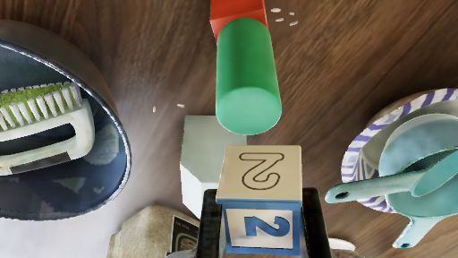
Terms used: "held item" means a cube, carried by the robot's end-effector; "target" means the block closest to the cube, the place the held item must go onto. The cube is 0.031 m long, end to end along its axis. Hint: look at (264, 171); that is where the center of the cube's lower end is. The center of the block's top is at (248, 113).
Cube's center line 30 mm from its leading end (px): (260, 227)
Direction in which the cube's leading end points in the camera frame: [0.12, -0.61, 0.78]
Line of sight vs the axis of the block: 42°

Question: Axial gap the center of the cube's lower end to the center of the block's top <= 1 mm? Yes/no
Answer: No
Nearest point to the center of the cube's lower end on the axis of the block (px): (250, 146)
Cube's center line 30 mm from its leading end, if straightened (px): (270, 233)
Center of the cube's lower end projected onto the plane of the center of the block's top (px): (261, 139)

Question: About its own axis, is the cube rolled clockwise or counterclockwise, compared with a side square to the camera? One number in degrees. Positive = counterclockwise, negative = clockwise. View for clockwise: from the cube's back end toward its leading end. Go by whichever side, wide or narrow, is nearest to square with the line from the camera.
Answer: 6

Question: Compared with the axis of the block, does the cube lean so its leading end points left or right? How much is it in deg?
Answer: Right, 7°

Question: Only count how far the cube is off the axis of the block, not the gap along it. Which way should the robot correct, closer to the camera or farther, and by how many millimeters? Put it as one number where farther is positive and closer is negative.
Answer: -16.6 mm

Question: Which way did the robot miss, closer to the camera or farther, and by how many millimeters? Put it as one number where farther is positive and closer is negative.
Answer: +16.6 mm

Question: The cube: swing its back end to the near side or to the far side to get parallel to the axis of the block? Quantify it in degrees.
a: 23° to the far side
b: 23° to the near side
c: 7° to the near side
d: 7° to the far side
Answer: d

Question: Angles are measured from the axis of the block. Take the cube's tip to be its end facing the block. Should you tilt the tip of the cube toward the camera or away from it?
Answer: toward

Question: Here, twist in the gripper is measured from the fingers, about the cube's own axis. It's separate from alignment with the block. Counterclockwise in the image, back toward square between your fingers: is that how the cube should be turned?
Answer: No

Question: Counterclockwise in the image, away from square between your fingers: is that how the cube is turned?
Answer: Yes
